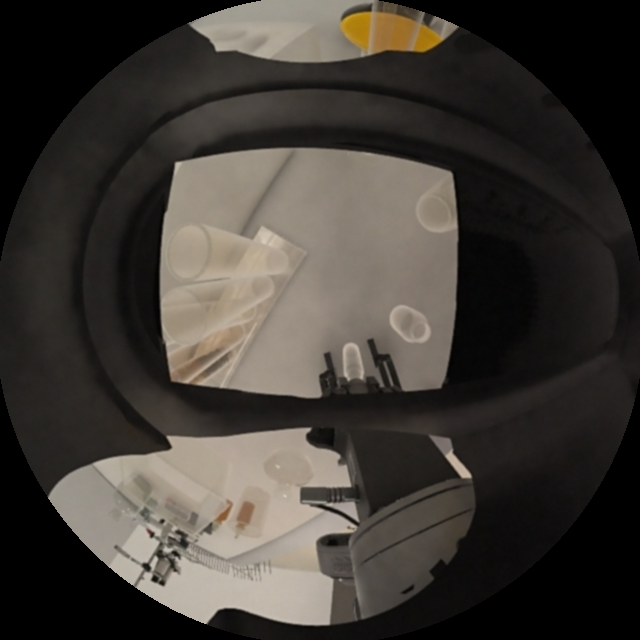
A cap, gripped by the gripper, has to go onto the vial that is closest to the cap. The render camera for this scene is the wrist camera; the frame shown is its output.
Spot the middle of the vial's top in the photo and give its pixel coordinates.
(354, 378)
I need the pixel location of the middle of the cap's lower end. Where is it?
(355, 387)
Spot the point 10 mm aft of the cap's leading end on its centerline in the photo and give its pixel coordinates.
(357, 391)
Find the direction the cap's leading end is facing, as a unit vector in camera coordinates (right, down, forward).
[-0.04, -0.15, 0.99]
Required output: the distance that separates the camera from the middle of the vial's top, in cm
21.7 cm
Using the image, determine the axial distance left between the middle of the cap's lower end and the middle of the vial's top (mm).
3.0 mm
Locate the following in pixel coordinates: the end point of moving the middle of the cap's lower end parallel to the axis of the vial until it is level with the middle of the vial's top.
(355, 385)
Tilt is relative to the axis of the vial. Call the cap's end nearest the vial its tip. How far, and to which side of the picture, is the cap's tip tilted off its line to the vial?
7.5° to the left
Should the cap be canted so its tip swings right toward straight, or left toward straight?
Right
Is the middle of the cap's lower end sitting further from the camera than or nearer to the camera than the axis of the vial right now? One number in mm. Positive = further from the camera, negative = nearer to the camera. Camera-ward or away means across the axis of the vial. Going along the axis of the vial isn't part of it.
+8.3
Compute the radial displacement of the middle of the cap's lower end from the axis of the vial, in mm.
8.3 mm
